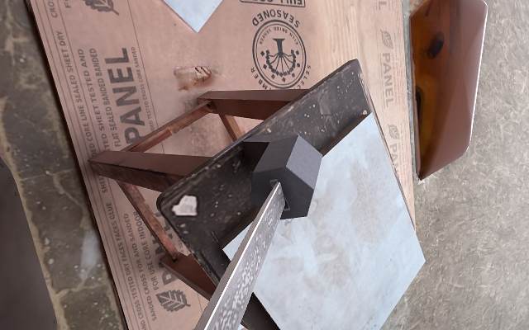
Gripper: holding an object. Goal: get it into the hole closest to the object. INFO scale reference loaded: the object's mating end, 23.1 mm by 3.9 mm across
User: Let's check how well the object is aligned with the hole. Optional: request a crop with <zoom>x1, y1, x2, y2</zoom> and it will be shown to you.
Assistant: <zoom>240, 140, 370, 270</zoom>
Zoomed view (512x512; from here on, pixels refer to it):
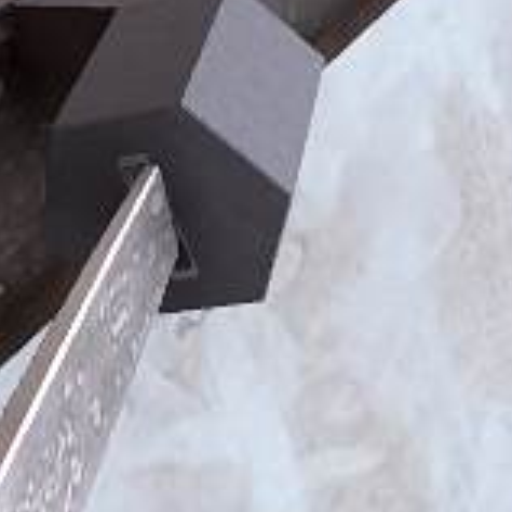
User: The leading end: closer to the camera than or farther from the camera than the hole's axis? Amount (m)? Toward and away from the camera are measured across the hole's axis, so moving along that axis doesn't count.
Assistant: closer, 0.0064 m
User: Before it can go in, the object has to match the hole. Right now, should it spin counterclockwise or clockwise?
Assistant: counterclockwise
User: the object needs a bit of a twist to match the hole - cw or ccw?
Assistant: ccw
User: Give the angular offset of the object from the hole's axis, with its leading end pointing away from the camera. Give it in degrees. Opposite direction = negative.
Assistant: -4
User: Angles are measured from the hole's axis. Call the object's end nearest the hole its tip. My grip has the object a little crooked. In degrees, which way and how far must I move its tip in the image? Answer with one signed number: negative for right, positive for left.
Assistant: 3°
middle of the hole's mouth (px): [158, 218]
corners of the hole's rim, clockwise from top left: [121, 166], [147, 161], [194, 268], [169, 272]
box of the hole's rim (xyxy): [121, 161, 194, 272]
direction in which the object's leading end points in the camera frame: [0.33, -0.56, 0.76]
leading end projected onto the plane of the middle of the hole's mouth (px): [167, 192]
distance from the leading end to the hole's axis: 0.0064 m
